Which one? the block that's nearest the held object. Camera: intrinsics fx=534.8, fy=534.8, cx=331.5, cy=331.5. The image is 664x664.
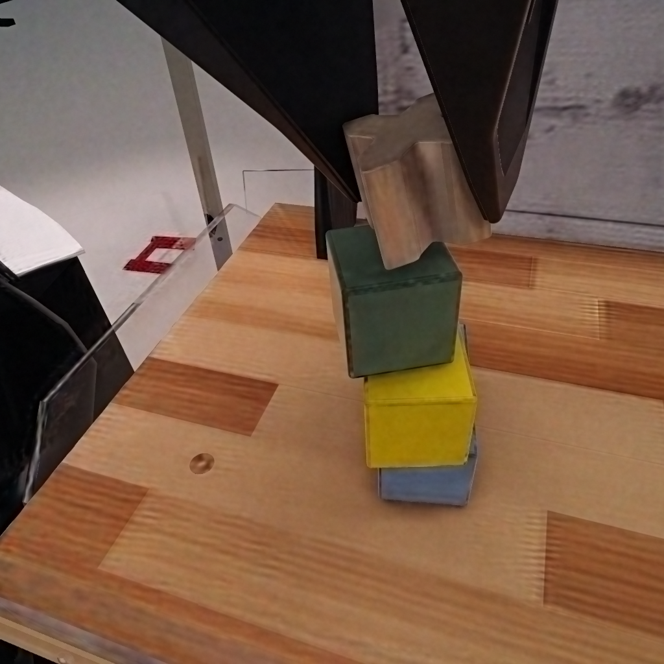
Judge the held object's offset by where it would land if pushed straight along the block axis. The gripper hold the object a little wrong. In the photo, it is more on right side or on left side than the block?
Right side

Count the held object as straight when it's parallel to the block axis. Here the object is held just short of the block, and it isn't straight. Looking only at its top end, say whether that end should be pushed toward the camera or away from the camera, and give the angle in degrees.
Away from the camera, 5.2°

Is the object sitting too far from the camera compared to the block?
No

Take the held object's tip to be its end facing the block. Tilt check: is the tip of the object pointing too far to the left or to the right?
right

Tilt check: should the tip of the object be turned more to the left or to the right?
left

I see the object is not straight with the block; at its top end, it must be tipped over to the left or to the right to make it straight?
It must be tipped to the right.
